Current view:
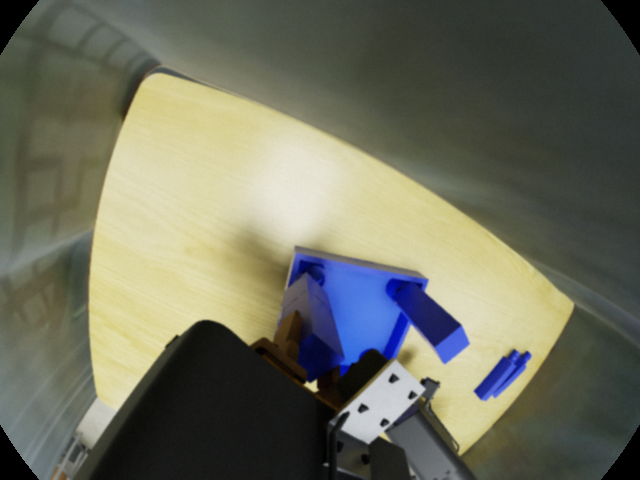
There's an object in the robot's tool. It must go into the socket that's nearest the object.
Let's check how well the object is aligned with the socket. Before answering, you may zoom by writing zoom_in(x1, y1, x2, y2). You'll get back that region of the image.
zoom_in(250, 250, 350, 350)
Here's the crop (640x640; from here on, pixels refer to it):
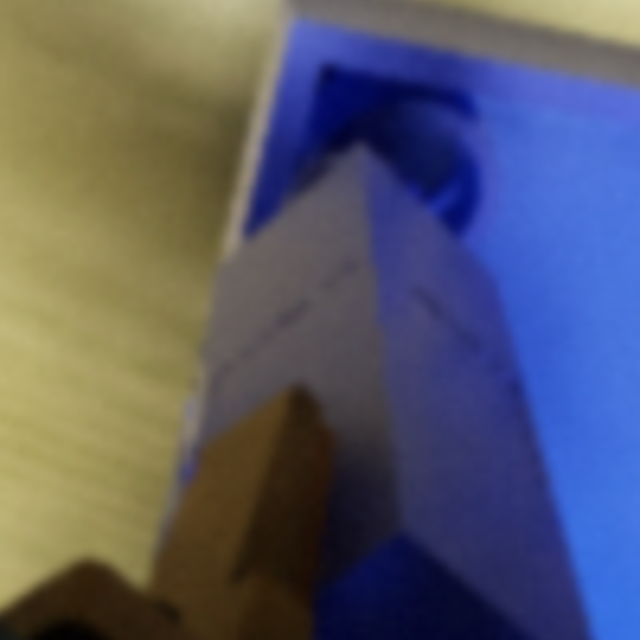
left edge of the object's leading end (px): (288, 219)
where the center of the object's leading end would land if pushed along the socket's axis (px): (349, 205)
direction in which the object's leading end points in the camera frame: [-0.09, -0.23, 0.97]

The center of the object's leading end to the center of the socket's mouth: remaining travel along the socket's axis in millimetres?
Hard to tell from this far: about 0 to 11 mm. A closer look would help.

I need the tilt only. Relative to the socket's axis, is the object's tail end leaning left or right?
left
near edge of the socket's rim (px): (392, 121)
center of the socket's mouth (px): (406, 191)

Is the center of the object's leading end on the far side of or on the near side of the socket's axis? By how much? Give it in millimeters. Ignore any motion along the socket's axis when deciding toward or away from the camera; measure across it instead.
0.5 mm to the far side
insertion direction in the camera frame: [-0.12, -0.23, 0.96]
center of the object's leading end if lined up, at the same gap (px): (407, 193)
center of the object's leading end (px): (350, 207)
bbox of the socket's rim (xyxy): [331, 120, 481, 259]
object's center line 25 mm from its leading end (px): (355, 273)
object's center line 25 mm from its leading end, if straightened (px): (361, 273)
